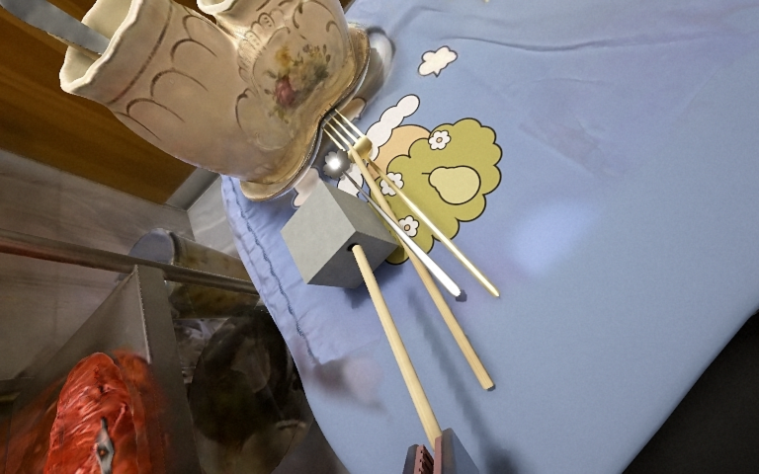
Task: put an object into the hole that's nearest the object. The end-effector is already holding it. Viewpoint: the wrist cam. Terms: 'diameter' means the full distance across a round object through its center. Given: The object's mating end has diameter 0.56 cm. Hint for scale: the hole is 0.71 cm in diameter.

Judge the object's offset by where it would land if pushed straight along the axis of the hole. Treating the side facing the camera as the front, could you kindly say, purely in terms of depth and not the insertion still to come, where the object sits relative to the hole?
In front of it
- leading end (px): (356, 246)
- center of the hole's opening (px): (352, 247)
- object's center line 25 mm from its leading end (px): (371, 283)
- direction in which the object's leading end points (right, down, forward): [-0.37, -0.76, 0.53]
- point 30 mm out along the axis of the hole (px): (376, 284)
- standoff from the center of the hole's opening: 9.6 mm
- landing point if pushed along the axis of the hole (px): (348, 235)
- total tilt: 9°
